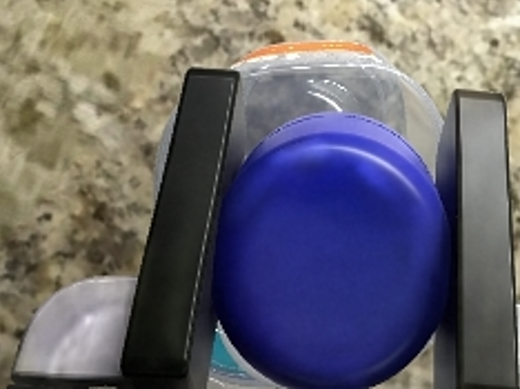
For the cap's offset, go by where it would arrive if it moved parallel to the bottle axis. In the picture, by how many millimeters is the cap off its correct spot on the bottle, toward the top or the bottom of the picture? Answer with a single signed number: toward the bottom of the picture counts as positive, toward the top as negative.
-12.3 mm
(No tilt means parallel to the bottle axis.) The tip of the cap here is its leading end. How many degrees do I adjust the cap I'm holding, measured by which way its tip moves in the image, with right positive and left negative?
-2°
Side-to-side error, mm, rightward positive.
5.1 mm
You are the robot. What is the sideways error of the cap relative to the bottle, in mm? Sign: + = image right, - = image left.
+5.1 mm
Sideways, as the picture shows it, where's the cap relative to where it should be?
Too far right
